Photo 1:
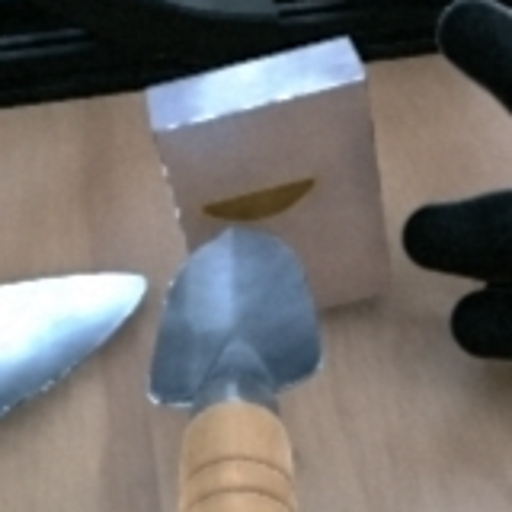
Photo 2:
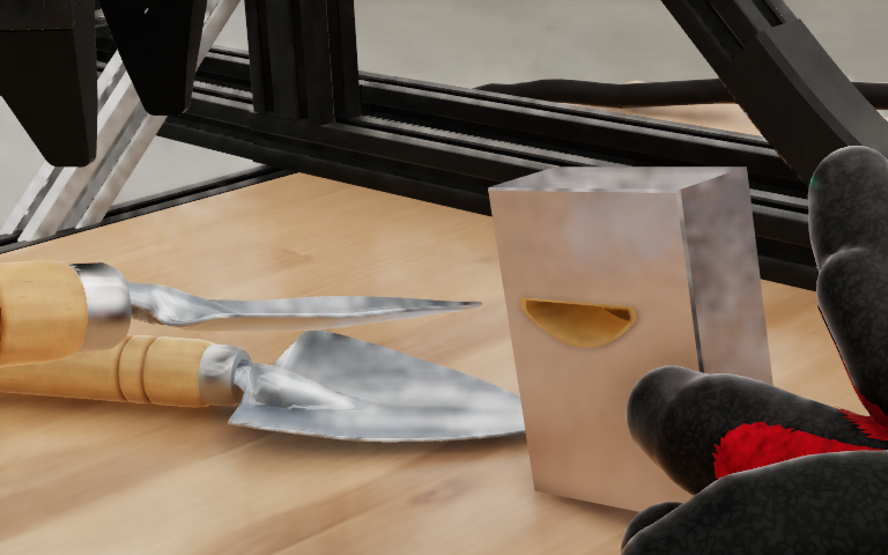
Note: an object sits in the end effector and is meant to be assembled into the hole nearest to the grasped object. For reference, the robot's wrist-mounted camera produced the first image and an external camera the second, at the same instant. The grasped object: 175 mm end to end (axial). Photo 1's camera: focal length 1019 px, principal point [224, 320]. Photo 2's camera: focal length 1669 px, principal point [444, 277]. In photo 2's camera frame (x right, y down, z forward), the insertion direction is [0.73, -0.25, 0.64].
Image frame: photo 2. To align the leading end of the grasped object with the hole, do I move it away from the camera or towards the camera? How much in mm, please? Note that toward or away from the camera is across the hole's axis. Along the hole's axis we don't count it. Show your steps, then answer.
Photo 2: leading end at [480, 303], hole at [578, 324]
Photo 1: leading end at [233, 227], hole at [260, 205]
Let g be the gap along the axis, d the offset away from photo 2's camera, and s the offset downward in photo 2
s ≈ -10.7 mm
In photo 2 it looks 16.1 mm out along the axis: 0.73 g + 0.69 d + 0.02 s = 16.1
In photo 1 it looks -7.4 mm across the axis (right is positive): -0.96 d + 0.26 s = -7.4
Solving: g = 17.8 mm, d = 4.8 mm
=> Towards, 4.8 mm
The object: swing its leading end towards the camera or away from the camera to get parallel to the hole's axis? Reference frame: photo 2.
Away
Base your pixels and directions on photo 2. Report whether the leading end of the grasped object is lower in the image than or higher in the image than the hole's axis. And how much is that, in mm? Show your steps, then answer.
Leading end at [480, 303], hole at [578, 324]
Gap along the axis ≈ 17.9 mm
Pushed straight in, it lands at [544, 280]
Its miss has a component of 53.5 px up in the image
Scale that way ≈ 5.01 px/mm
Offset = 53.5 / 5.01 = 10.7 mm
=> Higher, 10.7 mm
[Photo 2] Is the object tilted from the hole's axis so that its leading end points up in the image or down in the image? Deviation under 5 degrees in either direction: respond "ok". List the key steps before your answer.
Leading end at [480, 303]
50 mm back along its center line: [256, 321]
If it were straight, that would be at [276, 378]
The difference has a component of 60.2 px up in the image
At about 5.68 px/mm, that's 60.2 / 5.68 = 10.6 mm
Its tail end leans asin(10.6 / 50) = 12° that way, so its leading end points down in the image
=> Down
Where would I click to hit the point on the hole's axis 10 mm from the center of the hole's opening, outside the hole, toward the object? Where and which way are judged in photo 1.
[267, 228]
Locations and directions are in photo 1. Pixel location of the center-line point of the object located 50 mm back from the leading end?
[236, 342]
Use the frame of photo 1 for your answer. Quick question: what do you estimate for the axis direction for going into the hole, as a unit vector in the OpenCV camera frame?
[-0.14, -0.64, 0.75]
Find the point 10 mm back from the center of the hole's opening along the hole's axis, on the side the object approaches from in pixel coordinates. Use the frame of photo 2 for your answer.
[543, 338]
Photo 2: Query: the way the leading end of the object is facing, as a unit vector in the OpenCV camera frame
[0.80, -0.05, 0.59]
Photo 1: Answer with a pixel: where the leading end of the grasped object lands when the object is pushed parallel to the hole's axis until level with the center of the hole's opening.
[222, 184]
